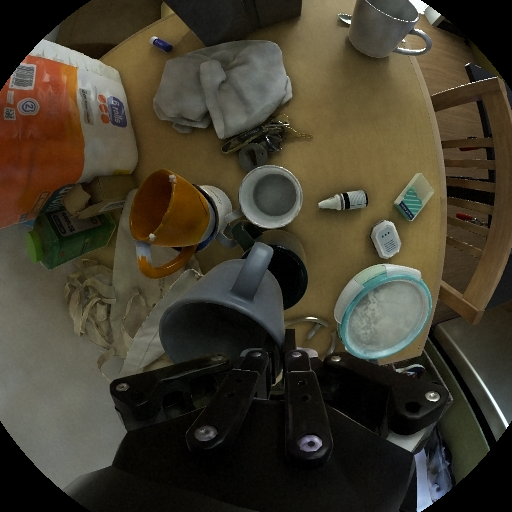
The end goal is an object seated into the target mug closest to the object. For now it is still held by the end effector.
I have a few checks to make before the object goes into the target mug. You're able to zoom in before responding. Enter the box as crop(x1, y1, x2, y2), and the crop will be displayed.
crop(170, 190, 360, 380)
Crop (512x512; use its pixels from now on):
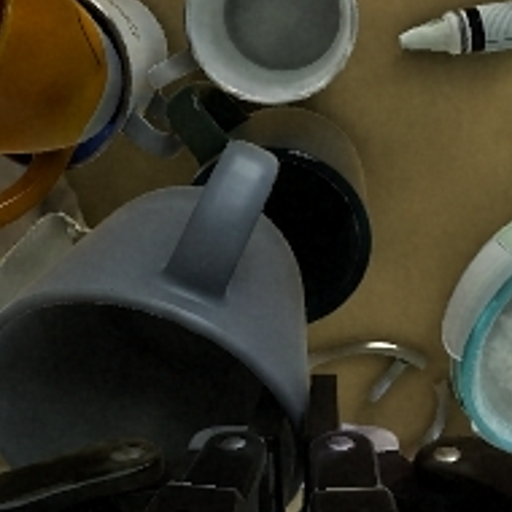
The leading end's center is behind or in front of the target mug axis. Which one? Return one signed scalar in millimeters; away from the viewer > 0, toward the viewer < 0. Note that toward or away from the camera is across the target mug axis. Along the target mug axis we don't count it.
-6.9
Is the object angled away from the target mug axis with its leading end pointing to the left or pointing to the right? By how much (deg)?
1° left
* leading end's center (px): (196, 280)
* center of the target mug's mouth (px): (270, 246)
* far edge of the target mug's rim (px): (243, 318)
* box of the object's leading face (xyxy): [100, 184, 299, 361]
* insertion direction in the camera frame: [0.17, -0.32, 0.93]
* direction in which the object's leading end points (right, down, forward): [0.15, -0.33, 0.93]
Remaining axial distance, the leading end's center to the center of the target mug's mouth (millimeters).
Unclear at this size: probably 49 to 77 mm. A closer look would settle it.
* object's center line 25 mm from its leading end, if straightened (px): (179, 316)
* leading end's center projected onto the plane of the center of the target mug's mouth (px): (225, 217)
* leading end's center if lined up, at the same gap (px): (252, 316)
